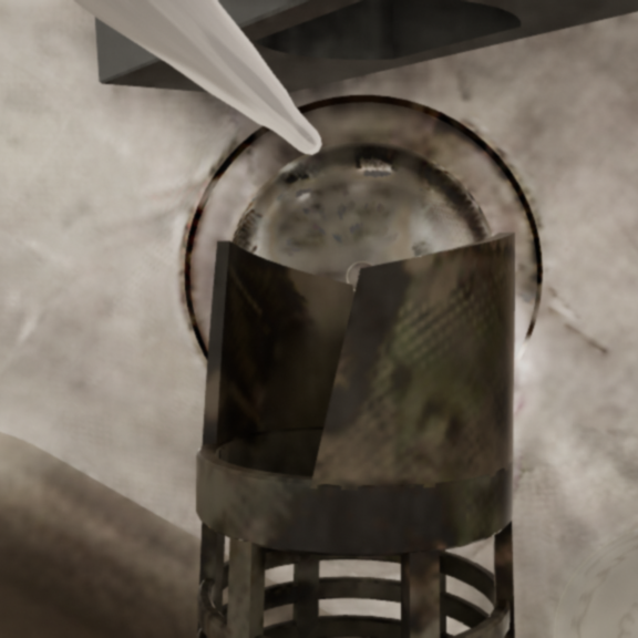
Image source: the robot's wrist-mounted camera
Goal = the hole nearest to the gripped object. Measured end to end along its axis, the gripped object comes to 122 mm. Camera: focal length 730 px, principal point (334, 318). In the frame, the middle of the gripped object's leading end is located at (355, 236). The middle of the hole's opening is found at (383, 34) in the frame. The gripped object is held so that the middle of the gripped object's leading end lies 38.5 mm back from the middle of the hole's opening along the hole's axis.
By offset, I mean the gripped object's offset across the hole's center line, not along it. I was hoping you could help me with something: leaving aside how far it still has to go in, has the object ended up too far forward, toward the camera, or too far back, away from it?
forward

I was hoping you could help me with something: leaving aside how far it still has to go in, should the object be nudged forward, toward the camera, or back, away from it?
back

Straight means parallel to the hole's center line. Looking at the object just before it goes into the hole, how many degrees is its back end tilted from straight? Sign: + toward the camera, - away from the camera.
+9°

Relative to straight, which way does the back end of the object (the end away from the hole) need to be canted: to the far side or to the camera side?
Far side
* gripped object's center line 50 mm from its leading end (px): (353, 533)
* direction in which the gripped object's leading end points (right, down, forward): [0.01, -1.00, 0.00]
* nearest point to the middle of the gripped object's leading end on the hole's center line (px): (384, 229)
